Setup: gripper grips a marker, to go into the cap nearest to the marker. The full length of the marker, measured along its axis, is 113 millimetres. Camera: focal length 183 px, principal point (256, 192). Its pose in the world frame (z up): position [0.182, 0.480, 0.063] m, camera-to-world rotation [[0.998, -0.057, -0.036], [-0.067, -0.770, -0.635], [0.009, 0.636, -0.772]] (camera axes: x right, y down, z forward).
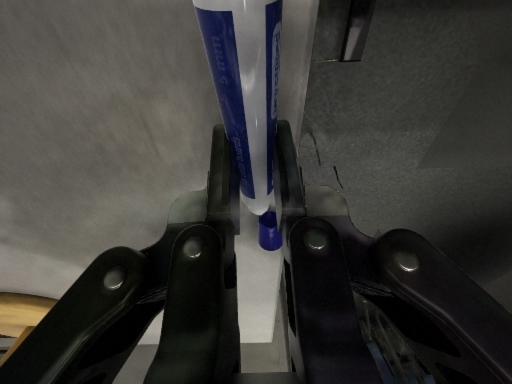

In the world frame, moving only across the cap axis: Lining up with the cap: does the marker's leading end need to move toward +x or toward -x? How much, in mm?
6.6 mm +x
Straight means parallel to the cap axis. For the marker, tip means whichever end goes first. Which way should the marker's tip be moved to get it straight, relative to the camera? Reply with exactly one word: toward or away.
toward
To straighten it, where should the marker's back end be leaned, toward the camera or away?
It should be leaned away from the camera.
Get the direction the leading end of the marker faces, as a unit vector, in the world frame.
[0.00, -0.95, -0.30]
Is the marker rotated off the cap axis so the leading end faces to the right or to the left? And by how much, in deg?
0 deg
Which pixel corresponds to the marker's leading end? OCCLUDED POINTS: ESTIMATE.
(259, 215)
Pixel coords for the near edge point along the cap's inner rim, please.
(270, 227)
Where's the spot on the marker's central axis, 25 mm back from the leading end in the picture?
(258, 194)
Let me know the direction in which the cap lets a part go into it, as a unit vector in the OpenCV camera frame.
[0.07, 0.77, 0.63]
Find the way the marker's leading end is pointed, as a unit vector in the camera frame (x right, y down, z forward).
[0.06, 0.54, 0.84]
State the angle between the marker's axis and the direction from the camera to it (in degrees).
26
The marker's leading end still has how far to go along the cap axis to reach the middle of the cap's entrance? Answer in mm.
4.6 mm
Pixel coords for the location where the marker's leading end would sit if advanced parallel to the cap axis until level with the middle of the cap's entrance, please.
(260, 219)
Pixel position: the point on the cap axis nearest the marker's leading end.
(270, 214)
